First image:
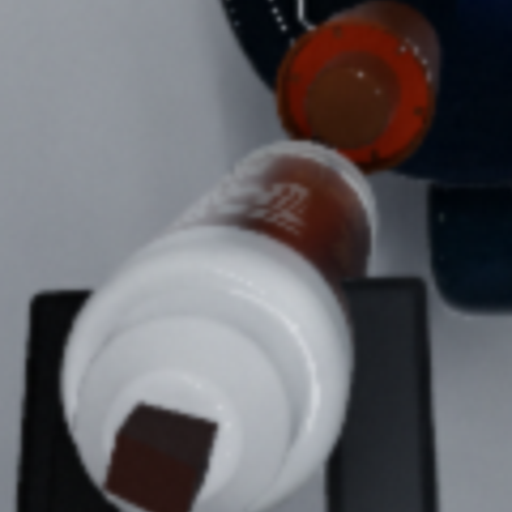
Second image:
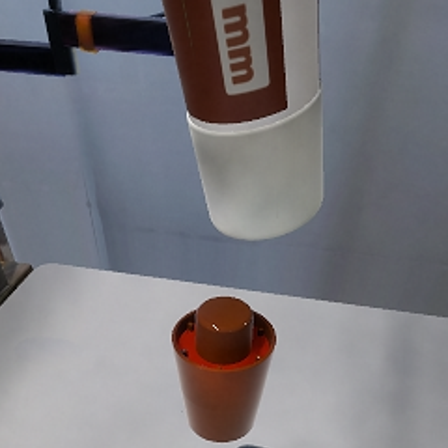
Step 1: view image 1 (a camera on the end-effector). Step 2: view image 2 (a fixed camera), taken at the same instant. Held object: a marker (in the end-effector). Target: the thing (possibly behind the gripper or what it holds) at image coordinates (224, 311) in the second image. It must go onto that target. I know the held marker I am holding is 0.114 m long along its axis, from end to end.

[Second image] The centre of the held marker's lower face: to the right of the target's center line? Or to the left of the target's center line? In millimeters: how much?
right, 6 mm
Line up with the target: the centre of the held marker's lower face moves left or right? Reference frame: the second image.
left
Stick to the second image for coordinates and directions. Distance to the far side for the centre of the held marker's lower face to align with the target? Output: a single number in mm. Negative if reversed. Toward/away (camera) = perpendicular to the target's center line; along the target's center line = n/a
-7
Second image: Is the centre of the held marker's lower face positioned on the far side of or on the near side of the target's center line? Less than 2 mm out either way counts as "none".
far side
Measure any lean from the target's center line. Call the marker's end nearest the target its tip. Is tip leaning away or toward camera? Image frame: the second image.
away
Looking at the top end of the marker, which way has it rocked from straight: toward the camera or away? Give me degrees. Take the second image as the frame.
Toward the camera, 8.7°
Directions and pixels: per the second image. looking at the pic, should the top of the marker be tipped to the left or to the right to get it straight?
right
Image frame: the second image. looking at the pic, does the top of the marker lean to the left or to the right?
left
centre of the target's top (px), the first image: (346, 109)
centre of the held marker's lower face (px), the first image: (295, 222)
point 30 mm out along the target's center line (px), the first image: (293, 183)
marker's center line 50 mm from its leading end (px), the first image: (258, 288)
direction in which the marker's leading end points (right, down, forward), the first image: [0.09, -0.09, 0.99]
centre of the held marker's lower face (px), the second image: (265, 204)
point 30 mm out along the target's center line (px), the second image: (230, 116)
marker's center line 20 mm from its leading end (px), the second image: (247, 60)
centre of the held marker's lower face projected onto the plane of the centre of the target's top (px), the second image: (257, 287)
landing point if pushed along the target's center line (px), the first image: (322, 182)
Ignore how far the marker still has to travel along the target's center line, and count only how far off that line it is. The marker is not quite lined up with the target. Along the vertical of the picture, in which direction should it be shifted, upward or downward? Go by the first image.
Upward
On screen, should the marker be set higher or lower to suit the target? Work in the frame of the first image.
higher
